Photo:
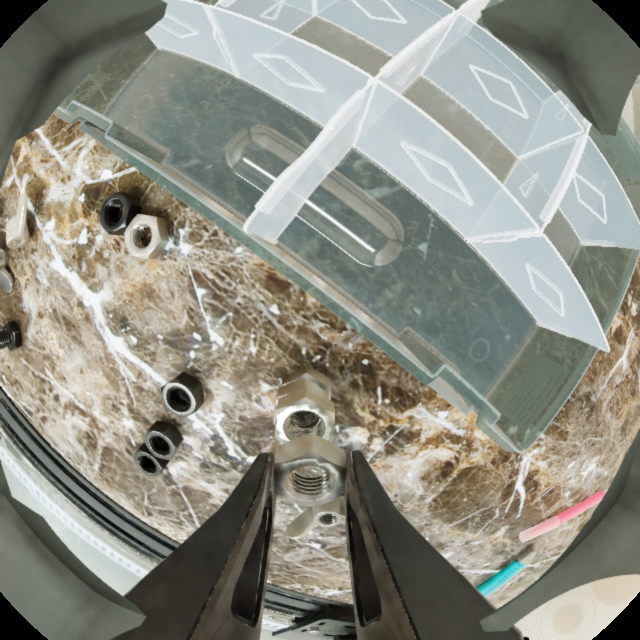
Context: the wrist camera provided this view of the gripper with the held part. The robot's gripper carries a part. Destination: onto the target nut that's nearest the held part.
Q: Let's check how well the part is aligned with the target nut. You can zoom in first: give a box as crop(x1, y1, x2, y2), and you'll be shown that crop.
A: crop(230, 340, 390, 500)
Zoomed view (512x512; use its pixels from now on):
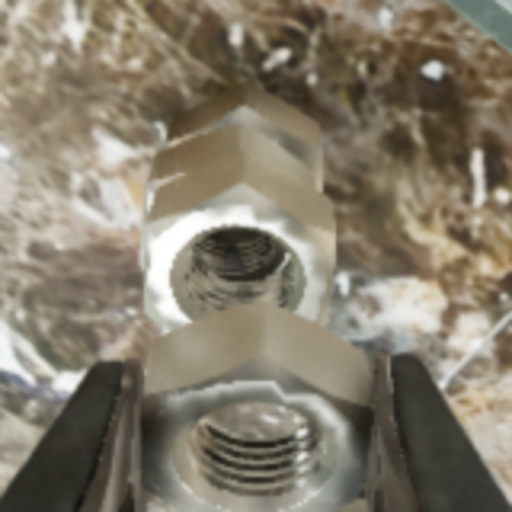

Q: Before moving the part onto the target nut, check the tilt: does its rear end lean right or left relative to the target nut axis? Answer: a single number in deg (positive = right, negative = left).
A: 0

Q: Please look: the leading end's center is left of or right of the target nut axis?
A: Right

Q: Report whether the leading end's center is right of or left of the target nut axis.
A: Right

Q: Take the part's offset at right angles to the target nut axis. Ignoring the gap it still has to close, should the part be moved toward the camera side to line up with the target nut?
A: Yes

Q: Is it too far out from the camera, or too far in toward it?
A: Too far out from the camera, 6 mm.

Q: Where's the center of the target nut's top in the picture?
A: (237, 282)

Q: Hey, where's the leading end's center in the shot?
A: (255, 387)

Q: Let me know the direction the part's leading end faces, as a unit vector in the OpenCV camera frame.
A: [-0.02, -0.20, 0.98]

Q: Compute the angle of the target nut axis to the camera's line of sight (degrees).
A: 33

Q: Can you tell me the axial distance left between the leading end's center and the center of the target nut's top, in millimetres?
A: 14

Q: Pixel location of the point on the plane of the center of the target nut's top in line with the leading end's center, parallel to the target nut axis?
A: (257, 321)

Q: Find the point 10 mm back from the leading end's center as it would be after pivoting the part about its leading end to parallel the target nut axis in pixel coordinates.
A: (253, 444)
